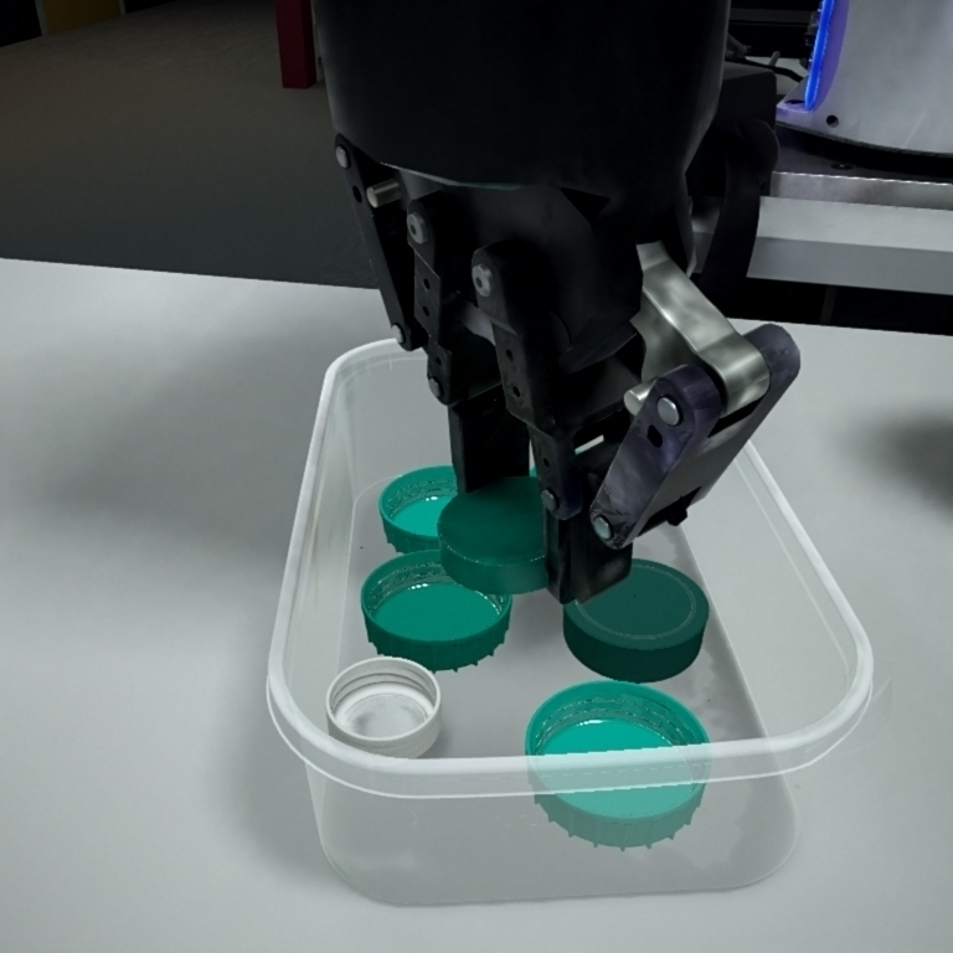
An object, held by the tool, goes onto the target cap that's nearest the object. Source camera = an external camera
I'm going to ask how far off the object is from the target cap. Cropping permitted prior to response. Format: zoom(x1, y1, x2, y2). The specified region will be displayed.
zoom(230, 260, 770, 800)
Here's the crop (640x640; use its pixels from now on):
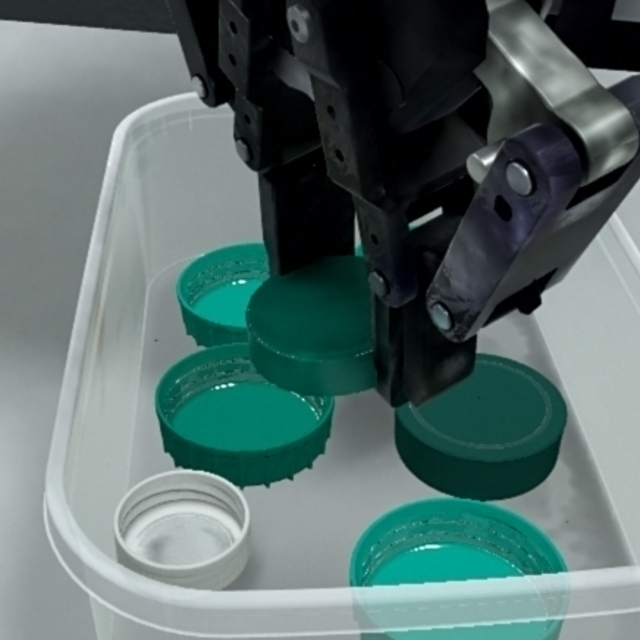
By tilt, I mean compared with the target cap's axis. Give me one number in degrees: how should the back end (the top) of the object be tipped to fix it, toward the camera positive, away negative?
-3°
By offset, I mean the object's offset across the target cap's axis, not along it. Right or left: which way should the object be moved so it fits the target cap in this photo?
left
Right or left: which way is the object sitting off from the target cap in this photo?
right
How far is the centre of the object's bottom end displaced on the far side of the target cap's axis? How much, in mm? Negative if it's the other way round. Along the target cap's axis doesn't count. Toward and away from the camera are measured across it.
15.0
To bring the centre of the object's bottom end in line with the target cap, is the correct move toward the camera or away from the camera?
toward
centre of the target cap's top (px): [245, 392]
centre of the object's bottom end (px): [336, 339]
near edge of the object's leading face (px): [339, 397]
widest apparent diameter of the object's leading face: 175 px
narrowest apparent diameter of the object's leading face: 108 px
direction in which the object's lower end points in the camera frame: [0.12, 0.82, 0.56]
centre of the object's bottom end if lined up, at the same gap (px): [244, 377]
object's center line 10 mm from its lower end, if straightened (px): [337, 303]
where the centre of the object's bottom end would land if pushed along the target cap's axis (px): [335, 354]
